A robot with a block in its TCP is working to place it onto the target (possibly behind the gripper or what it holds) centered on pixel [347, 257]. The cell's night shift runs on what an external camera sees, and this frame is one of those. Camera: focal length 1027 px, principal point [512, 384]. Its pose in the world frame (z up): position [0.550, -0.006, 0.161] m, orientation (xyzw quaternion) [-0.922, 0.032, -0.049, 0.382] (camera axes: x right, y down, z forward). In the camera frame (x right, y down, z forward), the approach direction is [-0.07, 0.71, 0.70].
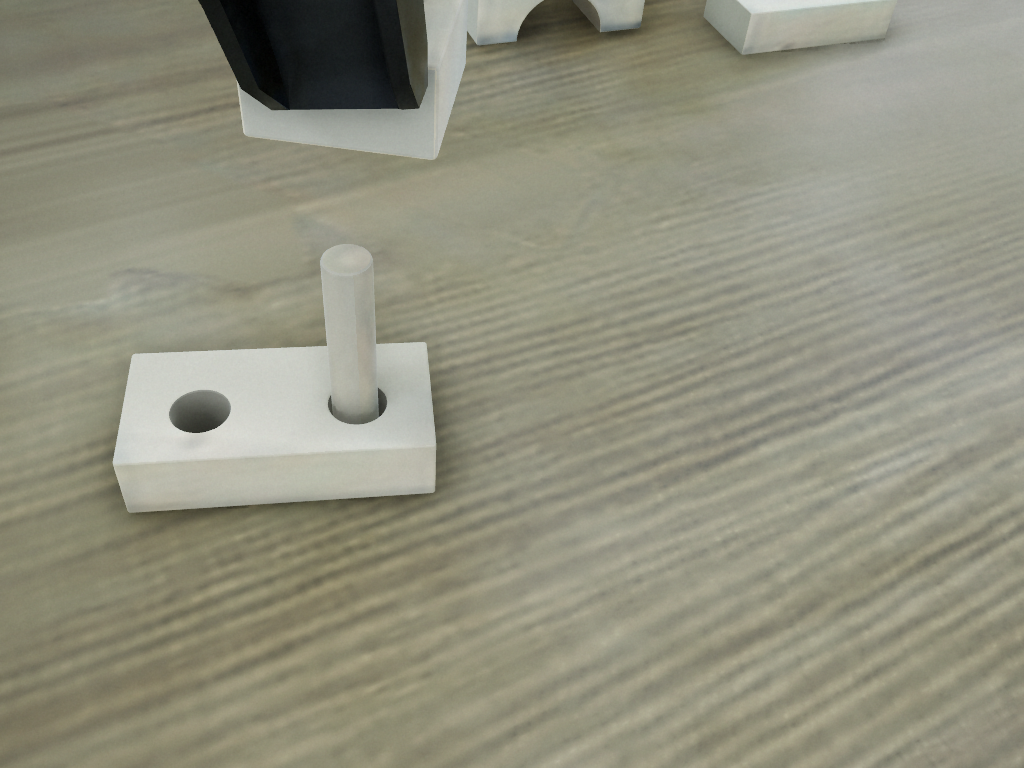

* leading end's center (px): [361, 100]
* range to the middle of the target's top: 18.4 cm
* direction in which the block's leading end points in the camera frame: [-0.07, 0.71, 0.70]
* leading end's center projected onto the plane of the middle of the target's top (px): [367, 246]
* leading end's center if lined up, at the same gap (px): [338, 110]
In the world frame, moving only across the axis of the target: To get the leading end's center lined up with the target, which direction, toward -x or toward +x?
-x
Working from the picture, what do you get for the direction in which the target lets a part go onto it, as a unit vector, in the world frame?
[0.00, 0.00, -1.00]
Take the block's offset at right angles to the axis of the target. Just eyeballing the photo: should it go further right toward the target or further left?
It should go further left.
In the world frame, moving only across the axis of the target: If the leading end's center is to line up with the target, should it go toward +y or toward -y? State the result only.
-y
